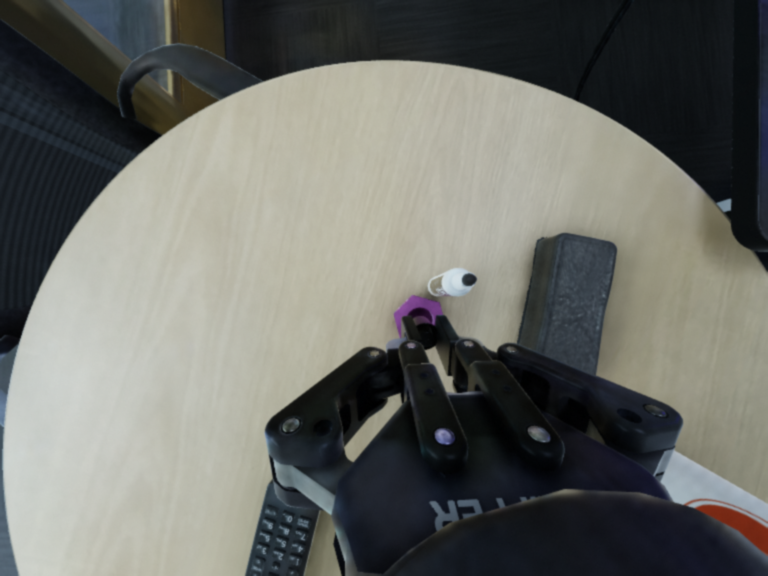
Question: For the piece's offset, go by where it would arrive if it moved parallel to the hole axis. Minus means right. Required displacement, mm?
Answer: -1.4 mm

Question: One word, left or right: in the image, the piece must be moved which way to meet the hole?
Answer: right

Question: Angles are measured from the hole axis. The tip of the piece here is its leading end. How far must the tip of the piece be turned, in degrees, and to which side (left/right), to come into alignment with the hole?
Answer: 5 degrees, right

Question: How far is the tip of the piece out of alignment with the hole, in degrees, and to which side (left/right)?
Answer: 5 degrees, left

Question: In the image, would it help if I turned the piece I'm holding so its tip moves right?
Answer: Yes

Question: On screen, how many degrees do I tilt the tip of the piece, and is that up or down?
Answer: 11°, down

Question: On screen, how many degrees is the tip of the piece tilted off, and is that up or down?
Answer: 11°, up
